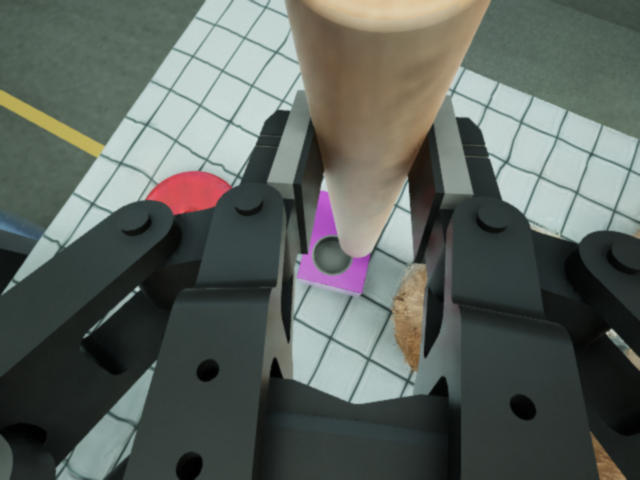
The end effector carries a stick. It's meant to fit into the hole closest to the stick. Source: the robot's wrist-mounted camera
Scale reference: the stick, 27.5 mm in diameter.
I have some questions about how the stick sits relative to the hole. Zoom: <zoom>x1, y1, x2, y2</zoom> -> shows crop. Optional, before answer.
<zoom>270, 160, 420, 310</zoom>
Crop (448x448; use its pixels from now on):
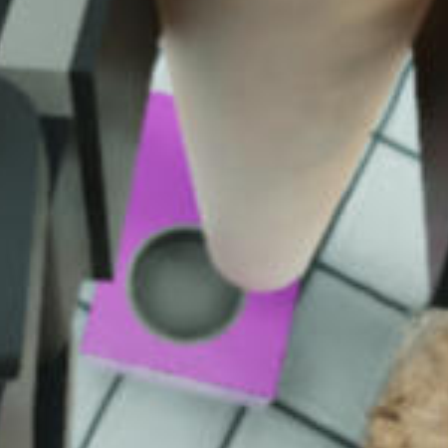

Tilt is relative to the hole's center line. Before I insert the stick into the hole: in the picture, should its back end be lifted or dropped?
Lifted

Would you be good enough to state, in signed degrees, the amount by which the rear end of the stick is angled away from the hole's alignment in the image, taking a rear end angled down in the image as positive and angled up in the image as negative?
+4°

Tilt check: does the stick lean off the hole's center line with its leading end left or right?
Right

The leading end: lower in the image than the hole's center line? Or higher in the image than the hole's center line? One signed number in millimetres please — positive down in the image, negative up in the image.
-7

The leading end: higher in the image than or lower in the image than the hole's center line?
Higher
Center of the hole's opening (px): [186, 283]
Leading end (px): [261, 238]
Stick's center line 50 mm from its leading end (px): [264, 202]
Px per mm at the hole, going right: 3.6
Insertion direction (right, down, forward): [0.00, 0.23, 0.97]
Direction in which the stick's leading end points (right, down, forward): [0.09, 0.15, 0.98]
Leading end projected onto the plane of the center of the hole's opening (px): [252, 259]
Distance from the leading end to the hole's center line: 20 mm
